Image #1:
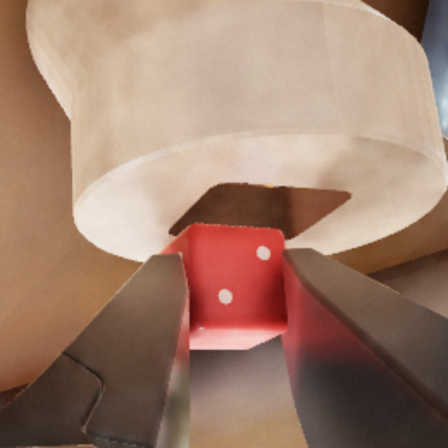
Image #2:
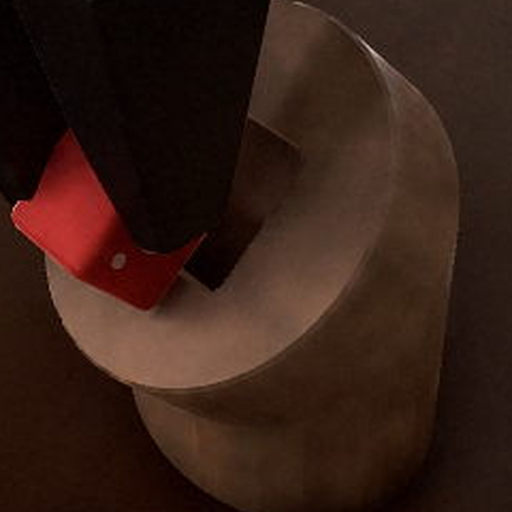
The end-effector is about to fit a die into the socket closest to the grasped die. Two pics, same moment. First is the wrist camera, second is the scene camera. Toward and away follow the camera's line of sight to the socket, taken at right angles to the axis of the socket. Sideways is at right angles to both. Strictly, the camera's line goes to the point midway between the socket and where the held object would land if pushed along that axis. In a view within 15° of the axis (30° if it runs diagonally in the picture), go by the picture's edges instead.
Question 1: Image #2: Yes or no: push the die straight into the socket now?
No. Shift the die 7.8 mm up in the image and 2.7 mm toward the camera. Then push it straight in.

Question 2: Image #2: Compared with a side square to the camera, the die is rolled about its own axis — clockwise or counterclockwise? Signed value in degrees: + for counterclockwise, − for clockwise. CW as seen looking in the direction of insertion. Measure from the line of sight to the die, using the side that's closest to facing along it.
-7

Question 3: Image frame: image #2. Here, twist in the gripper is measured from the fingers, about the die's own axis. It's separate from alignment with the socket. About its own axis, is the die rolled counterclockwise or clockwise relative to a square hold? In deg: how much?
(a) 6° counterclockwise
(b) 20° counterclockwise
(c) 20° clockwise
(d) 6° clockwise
c

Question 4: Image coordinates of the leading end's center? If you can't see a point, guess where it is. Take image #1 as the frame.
[217, 239]

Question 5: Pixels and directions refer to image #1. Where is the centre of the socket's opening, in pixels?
[256, 215]

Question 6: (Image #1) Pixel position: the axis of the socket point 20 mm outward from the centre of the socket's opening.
[272, 369]

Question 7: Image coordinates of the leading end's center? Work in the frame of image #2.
[152, 236]

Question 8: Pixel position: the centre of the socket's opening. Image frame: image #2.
[207, 188]

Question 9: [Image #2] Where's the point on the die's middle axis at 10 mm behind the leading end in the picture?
[97, 206]

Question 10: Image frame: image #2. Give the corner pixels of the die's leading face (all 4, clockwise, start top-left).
[151, 157], [226, 214], [152, 319], [81, 258]

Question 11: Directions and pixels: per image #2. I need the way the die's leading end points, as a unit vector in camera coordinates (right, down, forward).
[0.52, 0.28, 0.81]

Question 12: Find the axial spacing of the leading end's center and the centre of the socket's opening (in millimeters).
0.7

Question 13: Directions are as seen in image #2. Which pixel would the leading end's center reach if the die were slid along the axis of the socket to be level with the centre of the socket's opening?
[155, 239]

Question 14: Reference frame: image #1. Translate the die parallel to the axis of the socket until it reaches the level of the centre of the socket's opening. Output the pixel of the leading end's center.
[216, 234]
